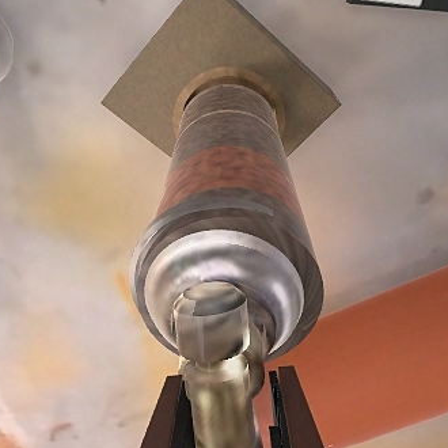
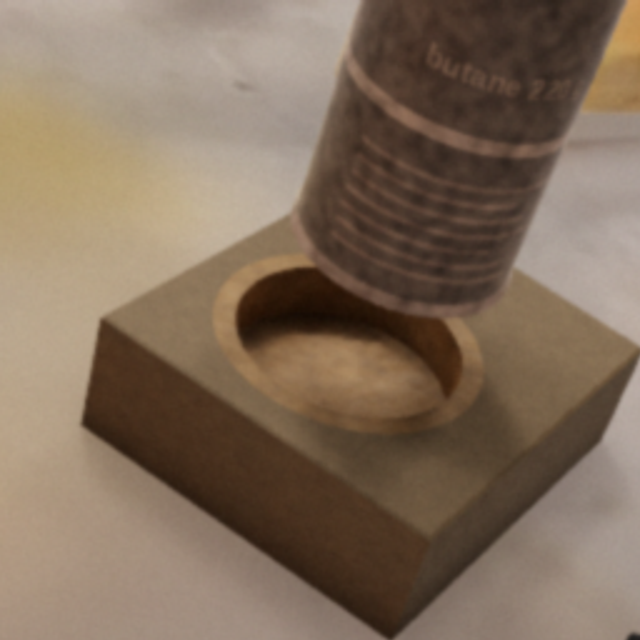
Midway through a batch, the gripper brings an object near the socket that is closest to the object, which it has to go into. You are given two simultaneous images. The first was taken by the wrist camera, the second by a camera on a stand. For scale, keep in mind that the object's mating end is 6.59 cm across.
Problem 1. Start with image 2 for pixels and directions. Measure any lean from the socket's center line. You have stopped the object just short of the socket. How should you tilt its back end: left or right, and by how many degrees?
Left, 2.0°
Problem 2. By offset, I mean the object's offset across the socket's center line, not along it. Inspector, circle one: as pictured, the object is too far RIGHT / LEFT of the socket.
Right
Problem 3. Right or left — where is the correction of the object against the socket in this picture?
Left
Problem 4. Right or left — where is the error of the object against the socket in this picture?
Right
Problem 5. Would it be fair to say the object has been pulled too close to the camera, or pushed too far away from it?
pushed
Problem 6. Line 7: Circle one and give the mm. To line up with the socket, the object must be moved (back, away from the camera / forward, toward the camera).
Forward, toward the camera, 2.3 mm
